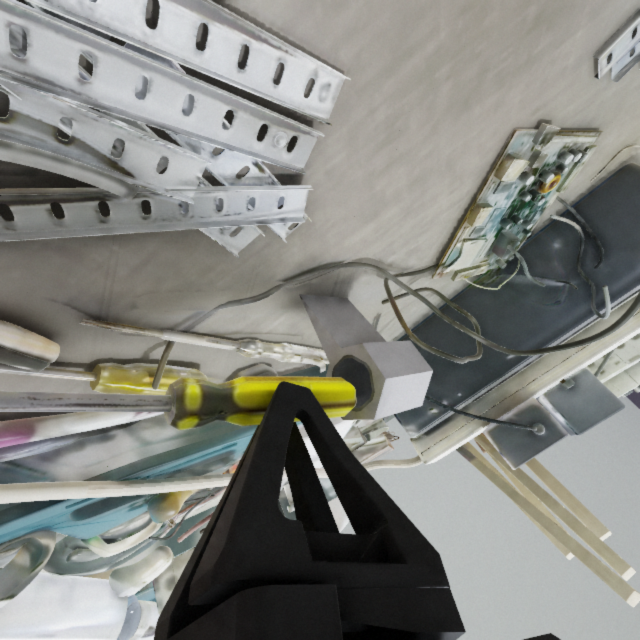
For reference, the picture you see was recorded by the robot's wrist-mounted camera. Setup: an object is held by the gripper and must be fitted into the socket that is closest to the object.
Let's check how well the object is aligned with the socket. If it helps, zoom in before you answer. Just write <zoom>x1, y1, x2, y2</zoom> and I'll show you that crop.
<zoom>230, 330, 430, 530</zoom>
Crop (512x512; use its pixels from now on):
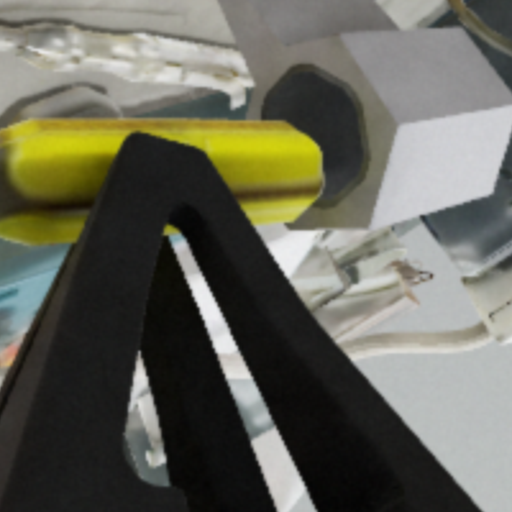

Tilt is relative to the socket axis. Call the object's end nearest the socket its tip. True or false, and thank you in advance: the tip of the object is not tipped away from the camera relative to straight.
True

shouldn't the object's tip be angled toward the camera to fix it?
no

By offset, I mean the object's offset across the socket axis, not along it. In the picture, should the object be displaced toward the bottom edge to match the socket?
No

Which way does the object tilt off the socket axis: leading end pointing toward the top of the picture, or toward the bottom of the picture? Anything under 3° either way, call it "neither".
down

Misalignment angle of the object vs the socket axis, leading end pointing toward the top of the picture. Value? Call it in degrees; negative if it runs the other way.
-8
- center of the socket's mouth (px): (312, 134)
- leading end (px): (306, 171)
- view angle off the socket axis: 42°
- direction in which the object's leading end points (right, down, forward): [0.79, 0.12, 0.61]
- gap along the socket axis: 3.3 mm
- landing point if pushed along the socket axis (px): (317, 169)
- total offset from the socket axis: 6.9 mm
